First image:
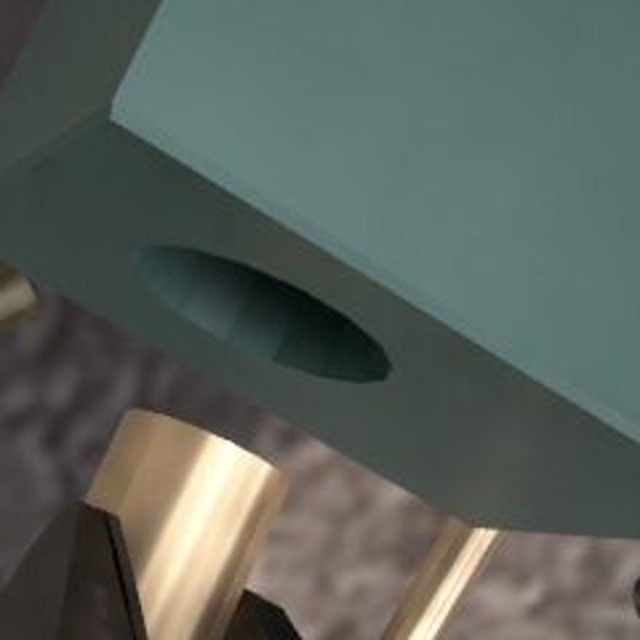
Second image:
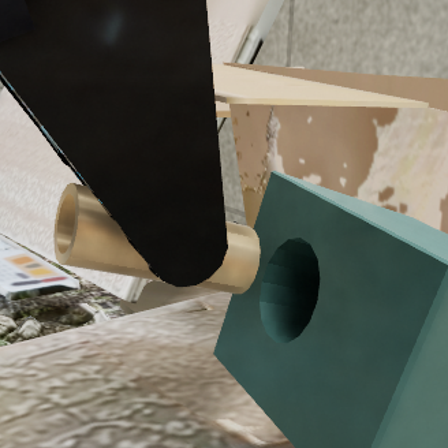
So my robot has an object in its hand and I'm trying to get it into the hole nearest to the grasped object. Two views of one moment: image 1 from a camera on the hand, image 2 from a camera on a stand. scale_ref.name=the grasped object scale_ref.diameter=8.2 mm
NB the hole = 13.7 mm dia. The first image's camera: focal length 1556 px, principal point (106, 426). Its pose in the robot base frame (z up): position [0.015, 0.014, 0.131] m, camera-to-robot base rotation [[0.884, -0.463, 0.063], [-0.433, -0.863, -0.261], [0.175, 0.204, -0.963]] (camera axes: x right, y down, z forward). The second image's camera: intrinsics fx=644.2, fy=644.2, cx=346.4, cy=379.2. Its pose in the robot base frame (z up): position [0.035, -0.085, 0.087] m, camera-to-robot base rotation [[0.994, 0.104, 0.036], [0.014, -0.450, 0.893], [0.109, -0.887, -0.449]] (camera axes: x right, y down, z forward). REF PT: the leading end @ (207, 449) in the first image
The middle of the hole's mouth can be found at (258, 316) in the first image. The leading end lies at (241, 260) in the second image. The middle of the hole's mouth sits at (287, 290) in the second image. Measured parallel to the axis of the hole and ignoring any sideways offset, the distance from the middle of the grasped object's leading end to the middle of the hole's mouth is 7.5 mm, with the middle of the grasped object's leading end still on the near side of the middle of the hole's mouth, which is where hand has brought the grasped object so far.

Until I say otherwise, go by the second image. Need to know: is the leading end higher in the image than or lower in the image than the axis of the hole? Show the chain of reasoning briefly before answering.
Leading end at (241, 260), hole at (287, 290)
Gap along the axis ≈ 7.5 mm
Pushed straight in, it lands at (292, 271)
Its miss has a component of 19.3 px up in the image
Scale that way ≈ 7.72 px/mm
Offset = 19.3 / 7.72 = 2.5 mm
Answer: Higher
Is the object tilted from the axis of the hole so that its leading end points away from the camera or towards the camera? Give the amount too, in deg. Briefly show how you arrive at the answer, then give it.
If it were straight, the object would be seen about 62° from end-on
It's seen about 61° from end-on
Its rear end leans 62 - 61 = 1° towards the camera, so its leading end points away from the camera
Answer: 1° away
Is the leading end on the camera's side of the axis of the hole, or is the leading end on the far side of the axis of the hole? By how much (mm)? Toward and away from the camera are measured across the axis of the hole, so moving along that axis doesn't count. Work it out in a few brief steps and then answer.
The second image: leading end at (241, 260), hole at (287, 290)
The first image: leading end at (207, 449), hole at (258, 316)
Let g be the gap along the axis, d the offset away from the second image's camera, and s the offset downward in the second image
s ≈ -2.5 mm
In the second image it looks 6.2 mm out along the axis: 0.84 g + 0.54 d + 0.01 s = 6.2
In the first image it looks 0.4 mm across the axis (right is positive): -0.99 d - 0.11 s = 0.4
Solving: g = 7.5 mm, d = -0.1 mm
Answer: 0.1 mm to the camera's side
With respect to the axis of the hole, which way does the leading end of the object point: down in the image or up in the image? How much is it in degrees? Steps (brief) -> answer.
Leading end at (241, 260)
20 mm back along its center line: (72, 225)
If it were straight, that would be at (72, 221)
The difference has a component of 3.4 px down in the image
At about 9.81 px/mm, that's 3.4 / 9.81 = 0.3 mm
Its rear end leans asin(0.3 / 20) = 1° that way, so its leading end points up in the image
Answer: 1° up
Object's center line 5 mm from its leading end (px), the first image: (163, 546)
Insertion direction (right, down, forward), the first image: [0.43, -0.89, 0.17]
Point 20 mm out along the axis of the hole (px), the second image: (139, 260)
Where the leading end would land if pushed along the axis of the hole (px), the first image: (273, 307)
